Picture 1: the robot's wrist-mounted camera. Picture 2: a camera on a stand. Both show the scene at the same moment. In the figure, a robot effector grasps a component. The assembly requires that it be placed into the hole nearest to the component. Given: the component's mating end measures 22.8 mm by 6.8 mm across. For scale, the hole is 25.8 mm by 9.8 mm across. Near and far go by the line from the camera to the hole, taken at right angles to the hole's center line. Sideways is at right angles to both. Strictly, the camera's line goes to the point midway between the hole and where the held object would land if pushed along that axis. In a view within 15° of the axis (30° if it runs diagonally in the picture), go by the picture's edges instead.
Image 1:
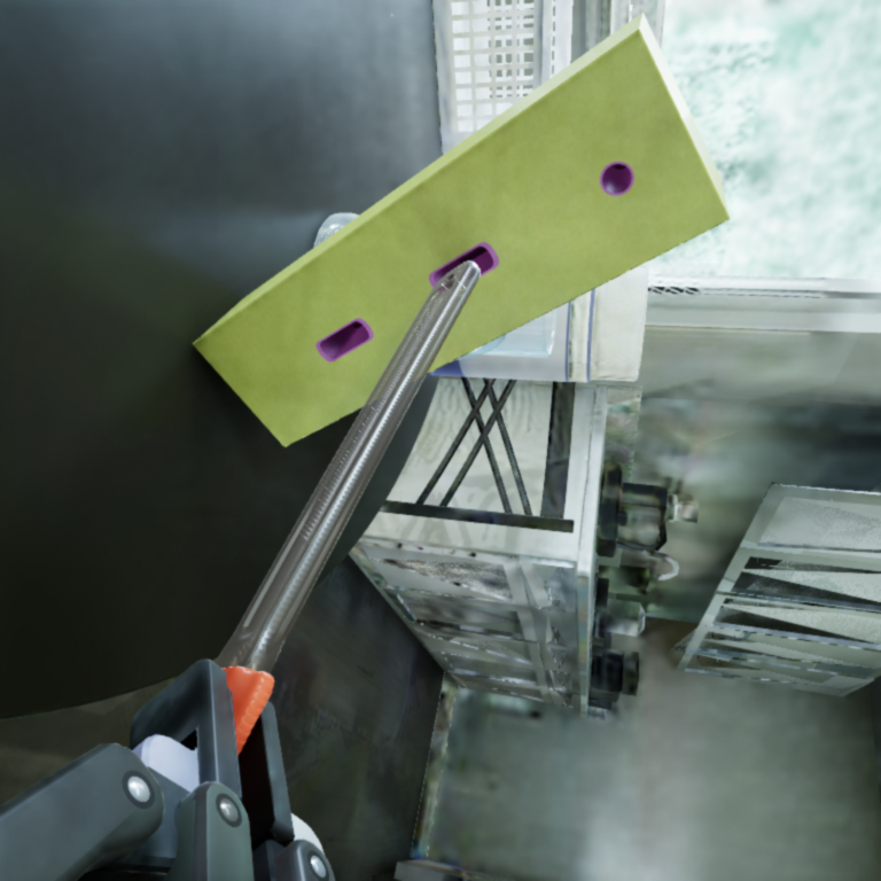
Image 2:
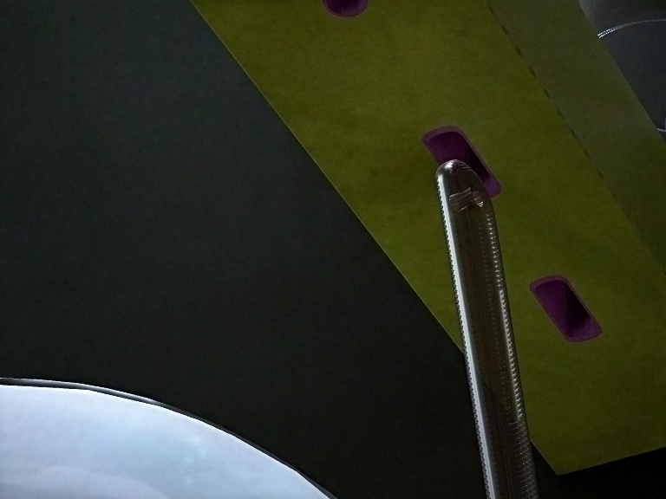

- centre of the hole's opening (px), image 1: (463, 270)
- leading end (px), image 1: (462, 271)
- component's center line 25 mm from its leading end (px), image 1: (441, 307)
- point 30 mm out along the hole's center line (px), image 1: (444, 302)
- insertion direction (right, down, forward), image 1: [0.25, -0.58, 0.77]
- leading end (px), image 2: (460, 169)
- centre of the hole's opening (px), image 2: (462, 164)
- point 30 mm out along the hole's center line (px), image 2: (459, 247)
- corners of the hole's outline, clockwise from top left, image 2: (424, 139), (457, 128), (500, 189), (467, 199)
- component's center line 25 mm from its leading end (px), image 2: (472, 244)
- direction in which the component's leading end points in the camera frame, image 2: [-0.09, -0.81, 0.58]
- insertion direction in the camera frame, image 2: [0.06, -0.74, 0.66]
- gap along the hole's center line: 0.21 cm
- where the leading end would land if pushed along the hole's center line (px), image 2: (460, 163)
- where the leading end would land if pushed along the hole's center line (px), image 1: (463, 269)

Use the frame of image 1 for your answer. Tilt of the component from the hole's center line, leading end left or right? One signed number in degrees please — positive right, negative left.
0

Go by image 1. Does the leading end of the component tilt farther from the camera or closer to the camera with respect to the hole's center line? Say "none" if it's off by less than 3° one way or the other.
closer

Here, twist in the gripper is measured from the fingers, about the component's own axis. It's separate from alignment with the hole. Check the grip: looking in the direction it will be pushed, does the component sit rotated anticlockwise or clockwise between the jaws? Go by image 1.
It sits rotated anticlockwise between the jaws.

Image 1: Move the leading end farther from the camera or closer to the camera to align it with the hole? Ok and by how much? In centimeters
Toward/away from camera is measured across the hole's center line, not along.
0.05 cm farther

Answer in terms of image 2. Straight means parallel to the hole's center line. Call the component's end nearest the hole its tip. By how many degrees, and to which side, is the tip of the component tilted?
9° to the left

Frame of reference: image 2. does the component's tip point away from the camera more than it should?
no

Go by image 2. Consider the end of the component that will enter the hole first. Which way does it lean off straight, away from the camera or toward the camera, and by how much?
Toward the camera, 6°
